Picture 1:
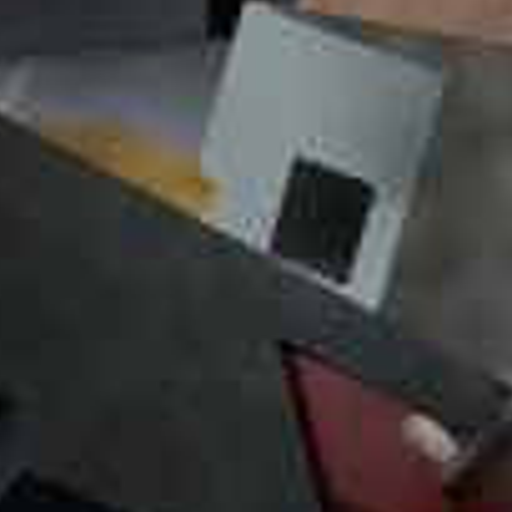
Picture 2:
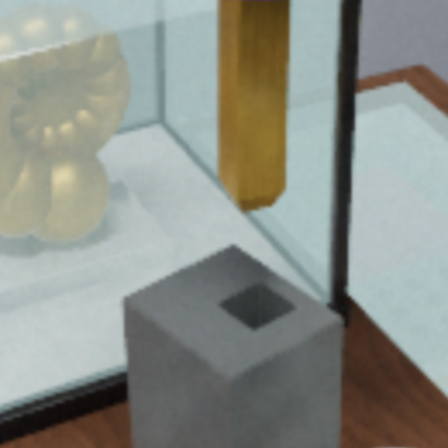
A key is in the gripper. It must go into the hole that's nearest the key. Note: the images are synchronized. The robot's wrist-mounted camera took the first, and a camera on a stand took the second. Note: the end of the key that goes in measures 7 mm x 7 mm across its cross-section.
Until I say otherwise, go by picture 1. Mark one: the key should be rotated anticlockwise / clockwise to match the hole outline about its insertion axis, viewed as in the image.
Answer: anticlockwise
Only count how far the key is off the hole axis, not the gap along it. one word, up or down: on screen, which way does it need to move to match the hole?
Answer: down
